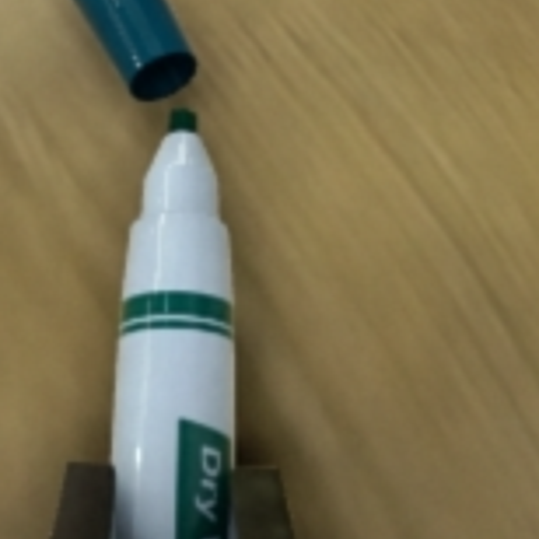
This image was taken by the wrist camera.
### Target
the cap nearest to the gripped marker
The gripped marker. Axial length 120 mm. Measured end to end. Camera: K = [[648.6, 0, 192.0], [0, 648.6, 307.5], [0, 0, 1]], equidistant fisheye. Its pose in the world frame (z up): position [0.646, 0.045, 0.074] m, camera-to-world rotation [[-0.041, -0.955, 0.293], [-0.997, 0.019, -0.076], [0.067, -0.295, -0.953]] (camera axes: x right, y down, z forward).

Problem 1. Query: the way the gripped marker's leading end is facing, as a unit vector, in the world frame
[1.00, -0.06, 0.00]
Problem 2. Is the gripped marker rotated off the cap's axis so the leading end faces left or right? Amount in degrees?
24.6° right
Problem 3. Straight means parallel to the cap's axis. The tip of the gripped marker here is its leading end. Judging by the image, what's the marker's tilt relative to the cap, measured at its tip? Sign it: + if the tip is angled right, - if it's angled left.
24.6°
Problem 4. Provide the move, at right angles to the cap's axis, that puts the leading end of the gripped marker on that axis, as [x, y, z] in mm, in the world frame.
[0.1, -0.2, -0.6]
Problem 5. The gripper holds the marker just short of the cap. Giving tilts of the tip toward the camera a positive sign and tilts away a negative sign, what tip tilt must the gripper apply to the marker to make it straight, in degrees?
+8.4°
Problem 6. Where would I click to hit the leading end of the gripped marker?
(180, 107)
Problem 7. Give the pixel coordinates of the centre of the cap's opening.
(163, 77)
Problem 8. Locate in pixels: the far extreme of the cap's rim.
(173, 93)
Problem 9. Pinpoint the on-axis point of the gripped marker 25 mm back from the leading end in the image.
(176, 236)
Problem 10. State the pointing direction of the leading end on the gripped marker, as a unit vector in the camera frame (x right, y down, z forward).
[0.02, -0.95, 0.30]
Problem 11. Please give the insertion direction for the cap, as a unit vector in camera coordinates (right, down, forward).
[-0.42, -0.87, 0.25]
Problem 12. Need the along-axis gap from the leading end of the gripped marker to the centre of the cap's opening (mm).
7.9
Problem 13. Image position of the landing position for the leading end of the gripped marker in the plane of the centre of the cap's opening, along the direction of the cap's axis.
(163, 75)
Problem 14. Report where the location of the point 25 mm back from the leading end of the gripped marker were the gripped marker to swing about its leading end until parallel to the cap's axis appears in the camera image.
(243, 225)
